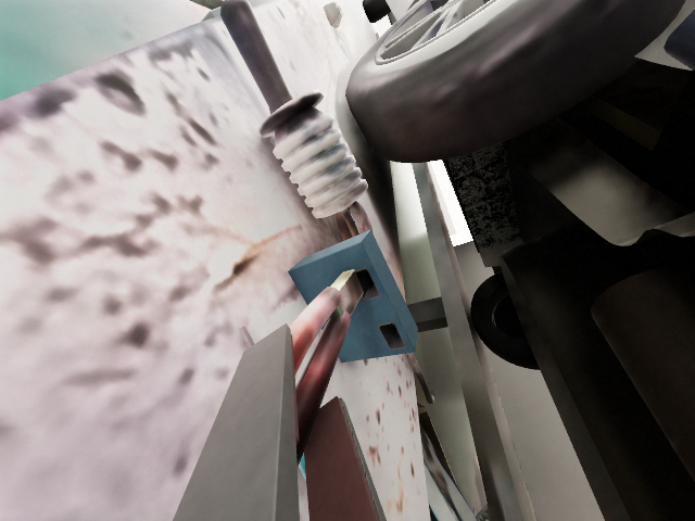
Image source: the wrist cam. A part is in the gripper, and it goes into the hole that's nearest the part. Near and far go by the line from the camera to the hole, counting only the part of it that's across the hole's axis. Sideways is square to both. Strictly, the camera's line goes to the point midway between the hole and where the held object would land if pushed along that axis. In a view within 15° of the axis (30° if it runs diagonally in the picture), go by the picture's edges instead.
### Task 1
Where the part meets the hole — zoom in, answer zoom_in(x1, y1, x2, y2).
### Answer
zoom_in(260, 230, 400, 370)
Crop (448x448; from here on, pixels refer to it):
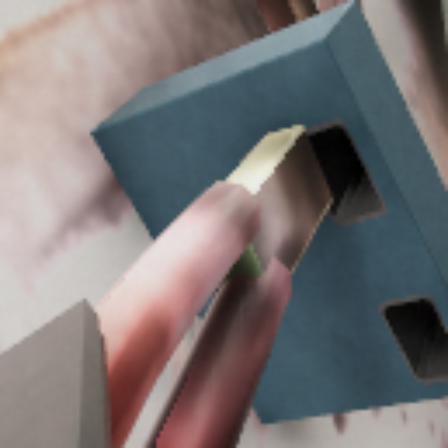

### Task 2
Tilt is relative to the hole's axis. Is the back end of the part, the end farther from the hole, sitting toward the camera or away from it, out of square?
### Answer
Toward the camera

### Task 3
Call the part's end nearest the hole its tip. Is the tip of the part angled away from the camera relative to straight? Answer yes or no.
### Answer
yes

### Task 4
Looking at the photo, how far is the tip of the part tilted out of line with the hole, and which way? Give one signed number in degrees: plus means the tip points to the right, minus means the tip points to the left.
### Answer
-2°

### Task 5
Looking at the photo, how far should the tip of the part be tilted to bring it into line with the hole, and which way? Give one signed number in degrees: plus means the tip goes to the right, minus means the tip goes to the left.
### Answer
2°

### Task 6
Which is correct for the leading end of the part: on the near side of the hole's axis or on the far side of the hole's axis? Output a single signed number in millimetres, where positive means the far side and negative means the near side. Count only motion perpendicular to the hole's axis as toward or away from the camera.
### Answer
-3.0

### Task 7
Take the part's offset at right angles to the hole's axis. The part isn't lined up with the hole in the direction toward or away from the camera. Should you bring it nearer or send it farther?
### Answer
Farther

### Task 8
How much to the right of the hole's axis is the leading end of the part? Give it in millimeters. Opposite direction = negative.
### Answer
-10.7

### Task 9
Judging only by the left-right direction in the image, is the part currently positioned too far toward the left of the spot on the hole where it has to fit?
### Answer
Yes

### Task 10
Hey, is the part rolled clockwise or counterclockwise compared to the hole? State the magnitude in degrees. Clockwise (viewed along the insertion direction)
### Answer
clockwise, 4°
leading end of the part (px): (298, 162)
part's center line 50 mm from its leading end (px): (239, 274)
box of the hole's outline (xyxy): [293, 123, 384, 222]
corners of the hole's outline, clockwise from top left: (293, 140), (341, 123), (384, 209), (336, 222)
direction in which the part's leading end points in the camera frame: [0.26, -0.37, 0.89]
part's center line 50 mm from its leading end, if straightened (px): (225, 278)
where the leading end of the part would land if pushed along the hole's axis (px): (308, 146)
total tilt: 4°
